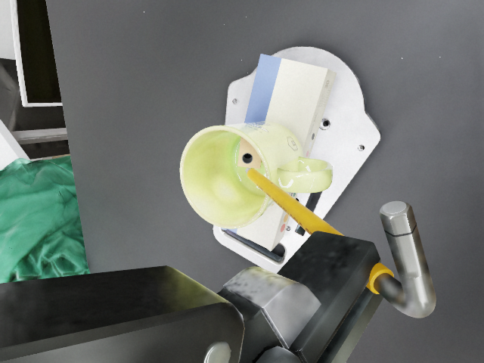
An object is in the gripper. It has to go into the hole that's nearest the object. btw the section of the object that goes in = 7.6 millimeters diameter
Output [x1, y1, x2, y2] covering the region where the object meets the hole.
[190, 110, 290, 210]
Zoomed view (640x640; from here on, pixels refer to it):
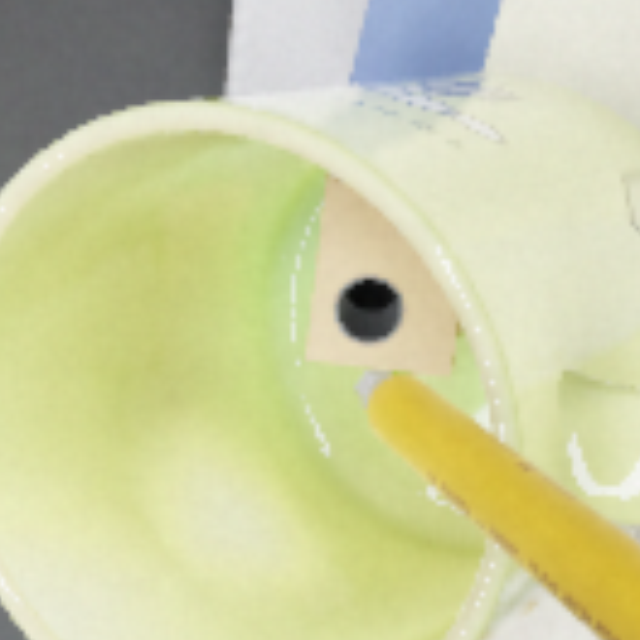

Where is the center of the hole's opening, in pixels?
(369, 310)

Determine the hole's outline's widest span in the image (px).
63

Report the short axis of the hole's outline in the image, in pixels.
61

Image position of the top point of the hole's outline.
(369, 279)

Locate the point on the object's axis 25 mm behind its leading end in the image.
(437, 439)

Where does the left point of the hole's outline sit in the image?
(337, 310)

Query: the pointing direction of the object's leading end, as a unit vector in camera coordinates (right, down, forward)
[-0.23, -0.24, 0.94]

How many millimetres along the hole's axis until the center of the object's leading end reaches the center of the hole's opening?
Can't tell exactly from nearly end-on: probably 34 to 61 mm. A side view would help.

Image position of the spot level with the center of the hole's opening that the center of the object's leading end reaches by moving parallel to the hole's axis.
(377, 319)

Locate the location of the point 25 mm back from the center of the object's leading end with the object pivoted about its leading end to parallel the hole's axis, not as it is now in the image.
(370, 439)

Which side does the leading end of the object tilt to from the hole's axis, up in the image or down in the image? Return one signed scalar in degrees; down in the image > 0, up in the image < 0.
0

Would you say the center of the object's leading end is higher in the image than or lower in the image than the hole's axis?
Lower

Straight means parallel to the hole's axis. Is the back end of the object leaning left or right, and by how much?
Right, 15°

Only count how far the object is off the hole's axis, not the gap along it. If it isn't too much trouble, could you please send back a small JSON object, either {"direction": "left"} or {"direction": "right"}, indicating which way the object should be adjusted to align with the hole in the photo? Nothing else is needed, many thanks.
{"direction": "left"}

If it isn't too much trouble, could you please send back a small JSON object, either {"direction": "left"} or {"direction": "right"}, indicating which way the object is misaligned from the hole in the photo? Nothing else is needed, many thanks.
{"direction": "right"}
